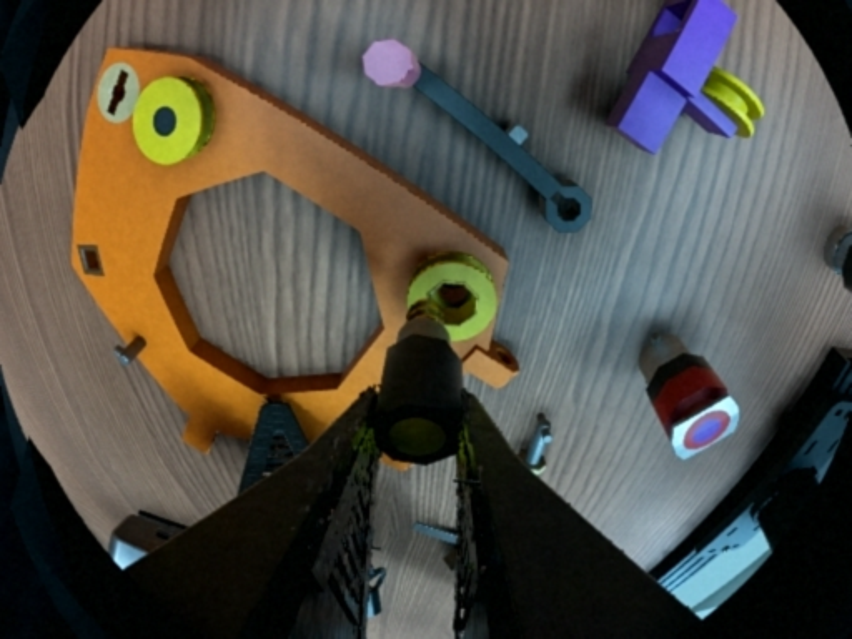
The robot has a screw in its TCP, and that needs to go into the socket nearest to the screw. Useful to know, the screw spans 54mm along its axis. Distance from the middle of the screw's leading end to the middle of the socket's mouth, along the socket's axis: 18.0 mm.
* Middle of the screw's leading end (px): (425, 312)
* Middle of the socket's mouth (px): (451, 304)
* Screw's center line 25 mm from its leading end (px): (422, 359)
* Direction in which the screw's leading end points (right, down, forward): [0.03, -0.54, 0.84]
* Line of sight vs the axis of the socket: 29°
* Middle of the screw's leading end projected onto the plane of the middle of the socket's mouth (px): (427, 287)

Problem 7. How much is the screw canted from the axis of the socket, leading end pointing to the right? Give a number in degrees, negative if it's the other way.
-1

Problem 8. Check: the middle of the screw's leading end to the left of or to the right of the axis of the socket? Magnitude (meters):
0.0091 m left

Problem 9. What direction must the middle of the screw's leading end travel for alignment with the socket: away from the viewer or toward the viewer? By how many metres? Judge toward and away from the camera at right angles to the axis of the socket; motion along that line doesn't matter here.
0.0068 m away
